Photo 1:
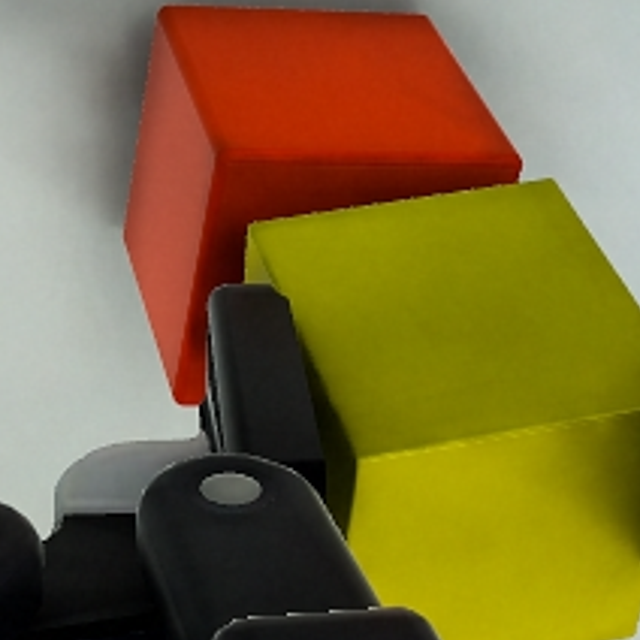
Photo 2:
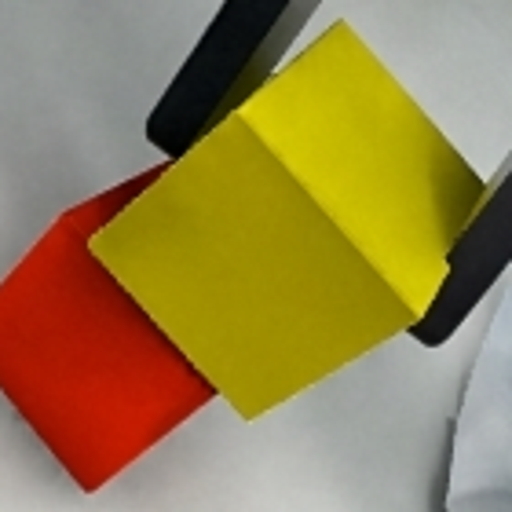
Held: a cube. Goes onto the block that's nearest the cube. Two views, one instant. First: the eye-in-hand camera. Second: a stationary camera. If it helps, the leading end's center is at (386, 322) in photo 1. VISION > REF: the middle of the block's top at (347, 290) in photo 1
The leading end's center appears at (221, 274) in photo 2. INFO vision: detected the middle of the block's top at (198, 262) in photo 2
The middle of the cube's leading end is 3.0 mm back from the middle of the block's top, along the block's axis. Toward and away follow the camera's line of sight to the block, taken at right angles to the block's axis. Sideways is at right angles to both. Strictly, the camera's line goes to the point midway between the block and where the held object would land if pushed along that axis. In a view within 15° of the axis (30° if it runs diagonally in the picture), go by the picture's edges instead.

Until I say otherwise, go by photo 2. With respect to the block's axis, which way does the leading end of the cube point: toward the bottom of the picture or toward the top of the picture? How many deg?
3° up
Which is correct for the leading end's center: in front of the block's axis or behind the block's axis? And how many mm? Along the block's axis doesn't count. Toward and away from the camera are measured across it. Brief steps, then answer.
Photo 2: leading end at (221, 274), block at (198, 262)
Photo 1: leading end at (386, 322), block at (347, 290)
Let g be the gap along the axis, d the offset away from photo 2's camera, and s the offset downward in photo 2
s ≈ 3.2 mm
In photo 2 it looks 1.2 mm out along the axis: 0.8 g + 0.6 d - 0.01 s = 1.2
In photo 1 it looks 4.3 mm out along the axis: 0.64 g - 0.68 d + 0.35 s = 4.3
Solving: g = 3.0 mm, d = -1.9 mm
Answer: 1.9 mm in front
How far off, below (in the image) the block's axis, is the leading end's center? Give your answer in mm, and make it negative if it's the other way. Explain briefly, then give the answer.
Leading end at (221, 274), block at (198, 262)
Gap along the axis ≈ 3.0 mm
Pushed straight on, it lands at (208, 286)
Its miss has a component of 24.2 px toward the bottom of the picture
Scale that way ≈ 7.58 px/mm
Offset = 24.2 / 7.58 = 3.2 mm
Answer: 3.2
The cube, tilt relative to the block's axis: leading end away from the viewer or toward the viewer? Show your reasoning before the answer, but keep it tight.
Leading end at (221, 274)
20 mm back along its center line: (323, 197)
If it were straight, that would be at (322, 184)
The difference has a component of 7.3 px toward the viewer
At about 4.13 px/mm, that's 7.3 / 4.13 = 1.8 mm
Its back end leans asin(1.8 / 20) = 5° that way, so its leading end points away from the viewer
Answer: away
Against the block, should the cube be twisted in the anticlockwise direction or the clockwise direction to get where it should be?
clockwise
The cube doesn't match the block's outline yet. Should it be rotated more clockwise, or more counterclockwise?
It should be rotated more clockwise.
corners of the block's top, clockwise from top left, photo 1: (220, 155), (531, 159), (459, 409), (173, 414)
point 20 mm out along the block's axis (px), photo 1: (411, 422)
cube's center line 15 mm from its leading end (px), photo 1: (443, 432)
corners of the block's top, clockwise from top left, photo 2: (62, 209), (184, 148), (316, 307), (215, 398)
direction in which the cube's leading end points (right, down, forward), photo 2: [-0.61, 0.51, 0.61]
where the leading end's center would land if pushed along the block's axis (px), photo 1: (377, 303)
